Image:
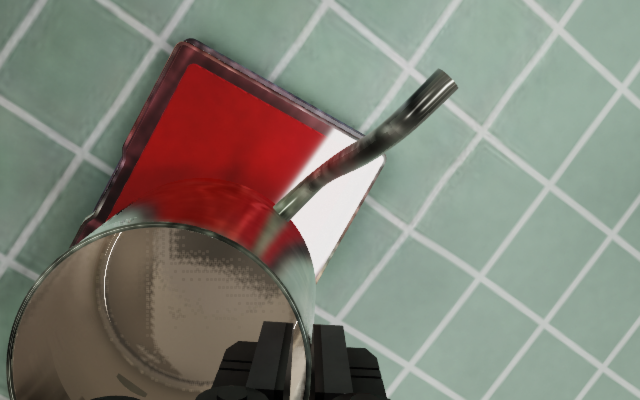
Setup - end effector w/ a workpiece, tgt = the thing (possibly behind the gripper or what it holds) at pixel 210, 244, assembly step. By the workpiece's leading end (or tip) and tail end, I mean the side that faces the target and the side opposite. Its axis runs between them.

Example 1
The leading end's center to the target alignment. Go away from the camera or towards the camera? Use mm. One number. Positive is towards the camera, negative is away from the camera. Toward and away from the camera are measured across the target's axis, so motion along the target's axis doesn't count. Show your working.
Leading end at (205, 286), target at (210, 244)
Gap along the axis ≈ 27.8 mm
Pushed straight on, it lands at (203, 260)
Its miss has a component of 14.8 px away from the camera
Scale that way ≈ 2.64 px/mm
Offset = 14.8 / 2.64 = 5.6 mm
So: +5.6
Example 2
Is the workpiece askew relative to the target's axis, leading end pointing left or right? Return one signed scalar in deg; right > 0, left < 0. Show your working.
Leading end at (205, 286)
50 mm back along its center line: (181, 331)
If it were straight, that would be at (211, 353)
The difference has a component of 26.7 px left
At about 4.0 px/mm, that's 26.7 / 4.0 = 6.7 mm
Its tail end leans asin(6.7 / 50) = 8° that way, so its leading end points right
So: +8
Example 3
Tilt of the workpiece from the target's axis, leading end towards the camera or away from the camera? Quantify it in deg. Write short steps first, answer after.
Leading end at (205, 286)
50 mm back along its center line: (181, 331)
If it were straight, that would be at (211, 353)
The difference has a component of 24.3 px towards the camera
At about 3.64 px/mm, that's 24.3 / 3.64 = 6.7 mm
Its tail end leans asin(6.7 / 50) = 8° that way, so its leading end points away from the camera
So: away, 8°
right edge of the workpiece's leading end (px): (310, 276)
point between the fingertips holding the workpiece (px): (300, 377)
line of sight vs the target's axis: 17°
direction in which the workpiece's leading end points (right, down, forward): [-0.04, -0.10, 0.99]
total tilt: 11°
